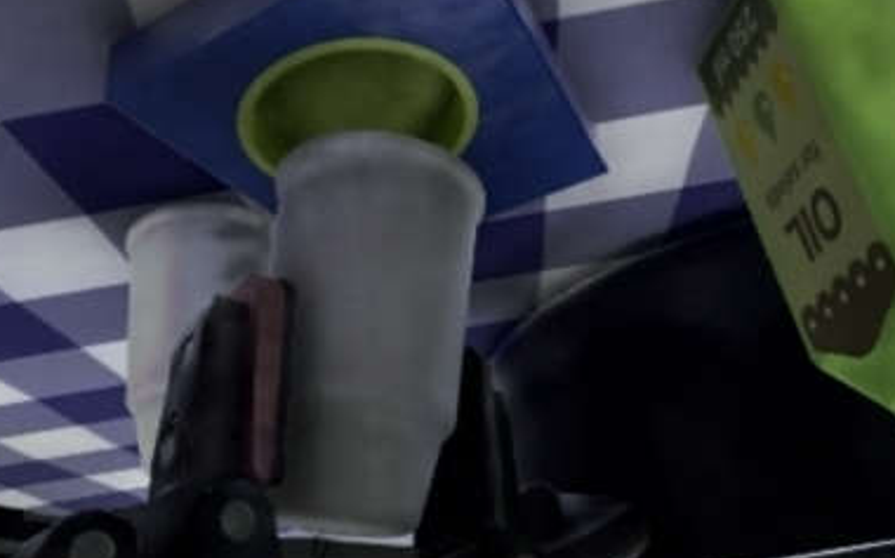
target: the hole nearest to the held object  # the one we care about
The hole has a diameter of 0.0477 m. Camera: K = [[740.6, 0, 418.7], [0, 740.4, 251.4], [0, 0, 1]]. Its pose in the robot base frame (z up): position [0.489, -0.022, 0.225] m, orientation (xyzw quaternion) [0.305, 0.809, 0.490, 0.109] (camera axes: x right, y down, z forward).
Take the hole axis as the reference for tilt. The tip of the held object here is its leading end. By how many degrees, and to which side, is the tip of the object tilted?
12° to the right
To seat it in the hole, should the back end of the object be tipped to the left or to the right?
right
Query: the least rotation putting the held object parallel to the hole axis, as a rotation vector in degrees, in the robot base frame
[-5, -11, 0]
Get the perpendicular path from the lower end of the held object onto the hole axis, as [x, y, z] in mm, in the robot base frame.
[-0.9, -6.3, 0.0]
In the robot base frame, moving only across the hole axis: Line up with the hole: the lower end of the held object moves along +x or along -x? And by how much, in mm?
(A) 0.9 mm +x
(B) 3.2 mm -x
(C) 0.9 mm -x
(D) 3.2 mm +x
C
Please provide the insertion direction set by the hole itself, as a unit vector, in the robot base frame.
[0.00, 0.00, -1.00]
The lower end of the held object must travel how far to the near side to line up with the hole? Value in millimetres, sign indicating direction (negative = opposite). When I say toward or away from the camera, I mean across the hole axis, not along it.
5.6
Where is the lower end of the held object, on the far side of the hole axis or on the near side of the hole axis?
far side
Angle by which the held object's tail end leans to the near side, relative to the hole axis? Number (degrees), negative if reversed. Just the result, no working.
-2
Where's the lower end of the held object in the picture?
(380, 193)
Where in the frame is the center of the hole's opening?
(359, 128)
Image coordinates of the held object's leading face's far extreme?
(386, 242)
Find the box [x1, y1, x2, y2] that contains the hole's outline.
[250, 49, 465, 189]
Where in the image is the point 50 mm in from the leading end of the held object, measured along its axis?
(351, 417)
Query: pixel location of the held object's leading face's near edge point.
(373, 129)
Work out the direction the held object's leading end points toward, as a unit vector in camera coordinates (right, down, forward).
[0.09, -0.88, 0.46]
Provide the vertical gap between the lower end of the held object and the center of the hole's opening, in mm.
14.2 mm
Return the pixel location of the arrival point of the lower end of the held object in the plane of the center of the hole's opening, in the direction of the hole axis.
(374, 142)
